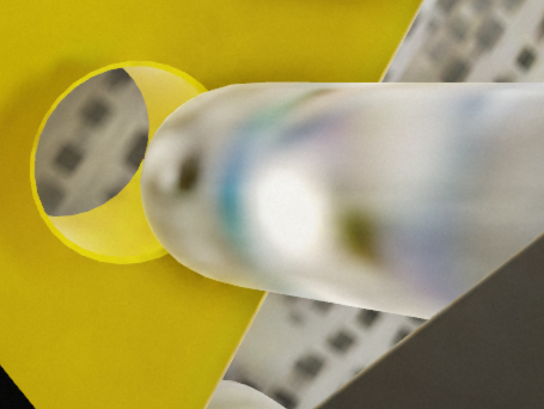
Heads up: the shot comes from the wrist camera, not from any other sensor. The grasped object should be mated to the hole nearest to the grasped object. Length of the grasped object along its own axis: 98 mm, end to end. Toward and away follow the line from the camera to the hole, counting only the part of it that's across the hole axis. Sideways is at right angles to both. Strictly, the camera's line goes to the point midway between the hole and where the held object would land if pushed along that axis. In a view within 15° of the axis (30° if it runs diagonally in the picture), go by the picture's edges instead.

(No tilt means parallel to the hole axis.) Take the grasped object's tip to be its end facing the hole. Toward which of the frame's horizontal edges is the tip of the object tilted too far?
Toward the bottom edge
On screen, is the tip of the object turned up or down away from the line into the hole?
down
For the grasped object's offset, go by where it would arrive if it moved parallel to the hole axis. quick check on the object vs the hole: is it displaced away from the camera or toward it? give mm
away from the camera, 3 mm
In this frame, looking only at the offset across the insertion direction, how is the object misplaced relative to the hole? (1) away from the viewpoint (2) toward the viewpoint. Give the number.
1
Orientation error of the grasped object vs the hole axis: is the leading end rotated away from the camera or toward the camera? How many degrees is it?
toward, 7.3 degrees
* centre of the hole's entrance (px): (135, 162)
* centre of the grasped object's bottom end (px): (203, 179)
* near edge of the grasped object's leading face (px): (136, 148)
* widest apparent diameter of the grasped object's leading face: 164 px
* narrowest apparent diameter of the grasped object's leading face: 139 px
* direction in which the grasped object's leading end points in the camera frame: [-0.75, -0.01, 0.66]
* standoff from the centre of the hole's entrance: 6 mm
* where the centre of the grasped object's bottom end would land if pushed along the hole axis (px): (175, 167)
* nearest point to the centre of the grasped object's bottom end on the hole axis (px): (162, 174)
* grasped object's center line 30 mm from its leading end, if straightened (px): (387, 257)
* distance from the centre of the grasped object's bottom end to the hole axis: 3 mm
